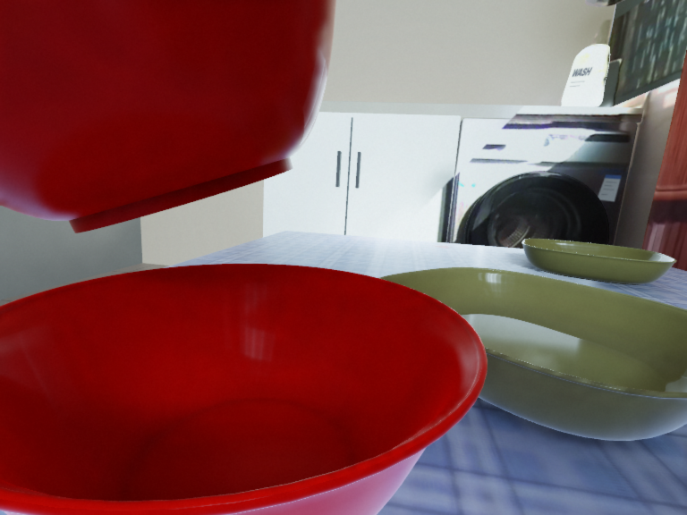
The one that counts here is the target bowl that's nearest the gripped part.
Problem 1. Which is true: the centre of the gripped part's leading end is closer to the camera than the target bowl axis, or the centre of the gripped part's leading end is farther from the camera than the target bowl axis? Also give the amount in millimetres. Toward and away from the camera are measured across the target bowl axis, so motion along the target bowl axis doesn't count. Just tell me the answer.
15 mm farther
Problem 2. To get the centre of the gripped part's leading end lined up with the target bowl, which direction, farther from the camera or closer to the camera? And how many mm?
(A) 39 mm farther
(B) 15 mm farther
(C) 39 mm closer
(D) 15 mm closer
D
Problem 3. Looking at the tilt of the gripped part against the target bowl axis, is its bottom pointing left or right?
Right
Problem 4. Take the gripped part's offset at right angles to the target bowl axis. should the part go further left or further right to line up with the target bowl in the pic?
further right
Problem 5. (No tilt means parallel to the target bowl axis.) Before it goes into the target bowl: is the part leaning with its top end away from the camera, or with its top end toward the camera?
toward
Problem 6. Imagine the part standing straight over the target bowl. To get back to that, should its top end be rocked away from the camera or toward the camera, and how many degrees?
Away from the camera, 2 degrees.
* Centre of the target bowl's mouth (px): (248, 310)
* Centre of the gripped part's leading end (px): (194, 196)
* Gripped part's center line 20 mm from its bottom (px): (162, 117)
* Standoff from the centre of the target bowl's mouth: 27 mm
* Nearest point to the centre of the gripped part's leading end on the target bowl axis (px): (249, 201)
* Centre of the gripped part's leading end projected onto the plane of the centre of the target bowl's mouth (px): (196, 295)
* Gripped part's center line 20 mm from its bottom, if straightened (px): (192, 116)
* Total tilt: 20 degrees
